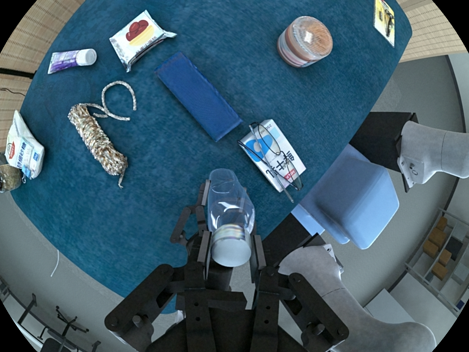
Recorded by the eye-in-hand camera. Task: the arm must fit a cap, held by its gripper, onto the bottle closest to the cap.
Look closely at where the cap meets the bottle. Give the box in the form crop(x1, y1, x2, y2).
crop(190, 180, 290, 280)
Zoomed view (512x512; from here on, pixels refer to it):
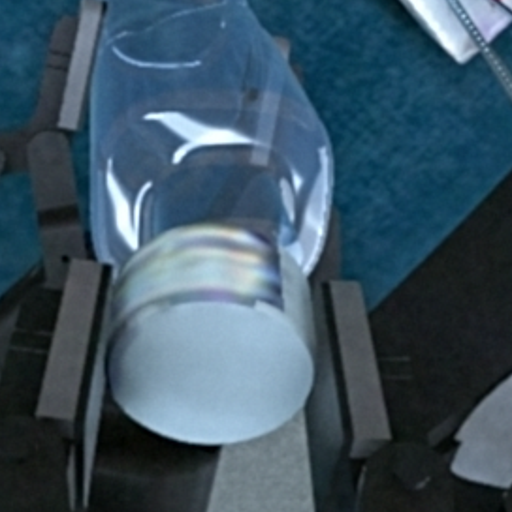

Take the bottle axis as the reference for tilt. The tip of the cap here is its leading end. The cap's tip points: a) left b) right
b

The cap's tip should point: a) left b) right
a

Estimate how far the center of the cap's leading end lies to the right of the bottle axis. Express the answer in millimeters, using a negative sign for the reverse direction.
-4.2

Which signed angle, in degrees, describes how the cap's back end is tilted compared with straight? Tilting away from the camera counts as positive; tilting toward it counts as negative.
+5°

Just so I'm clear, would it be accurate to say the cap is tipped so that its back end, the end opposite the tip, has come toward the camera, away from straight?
No
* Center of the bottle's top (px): (232, 282)
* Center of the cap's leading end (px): (211, 303)
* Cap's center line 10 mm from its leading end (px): (211, 343)
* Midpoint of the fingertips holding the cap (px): (210, 336)
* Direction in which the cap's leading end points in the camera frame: [-0.01, -0.37, 0.93]
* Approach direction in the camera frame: [-0.13, -0.26, 0.96]
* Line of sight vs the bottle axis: 35 deg
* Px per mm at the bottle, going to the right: 5.7
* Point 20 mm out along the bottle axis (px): (249, 350)
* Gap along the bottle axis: 5.6 mm
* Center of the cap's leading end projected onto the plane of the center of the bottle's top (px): (208, 285)
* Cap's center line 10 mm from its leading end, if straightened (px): (218, 337)
